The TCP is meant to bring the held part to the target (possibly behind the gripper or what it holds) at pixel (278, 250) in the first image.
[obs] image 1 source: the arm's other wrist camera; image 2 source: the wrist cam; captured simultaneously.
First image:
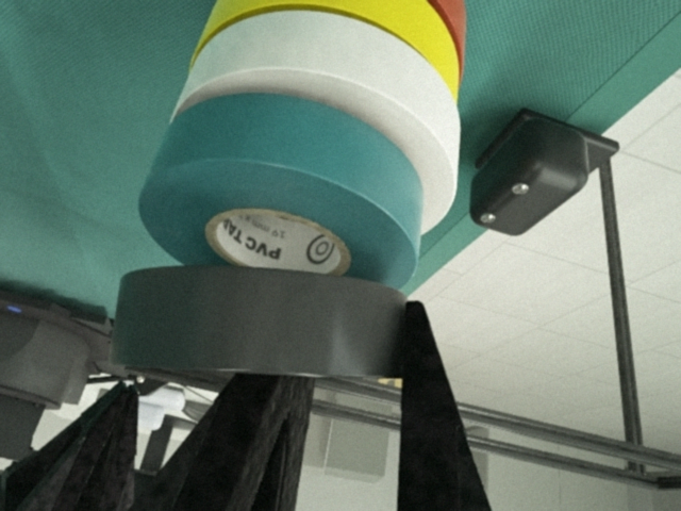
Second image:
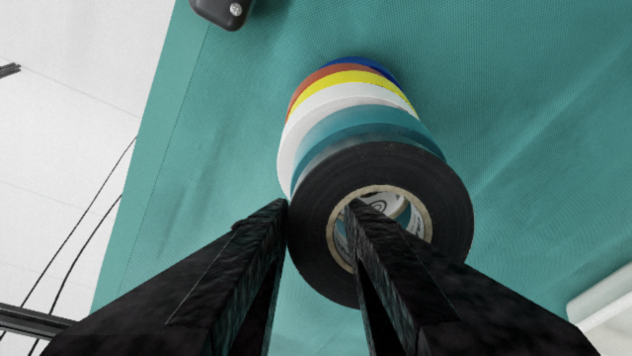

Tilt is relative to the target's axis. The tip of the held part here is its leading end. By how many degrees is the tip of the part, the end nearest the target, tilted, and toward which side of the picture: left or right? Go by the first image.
9.3° to the left
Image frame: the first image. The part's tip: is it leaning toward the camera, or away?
toward
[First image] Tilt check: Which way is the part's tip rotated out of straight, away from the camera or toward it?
The tip is rotated 14.3° toward the camera.
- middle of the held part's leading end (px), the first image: x=269, y=291
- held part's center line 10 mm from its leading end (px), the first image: x=266, y=333
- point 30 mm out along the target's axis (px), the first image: x=249, y=365
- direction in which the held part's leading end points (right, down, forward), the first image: [0.05, -0.98, 0.21]
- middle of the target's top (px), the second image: x=369, y=195
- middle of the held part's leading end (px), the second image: x=372, y=213
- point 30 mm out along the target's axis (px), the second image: x=380, y=245
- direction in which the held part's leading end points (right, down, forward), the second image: [0.05, -0.30, 0.95]
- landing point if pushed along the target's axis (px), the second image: x=368, y=195
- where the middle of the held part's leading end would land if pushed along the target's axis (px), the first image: x=279, y=250
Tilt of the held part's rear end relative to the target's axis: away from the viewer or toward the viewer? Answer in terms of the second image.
toward
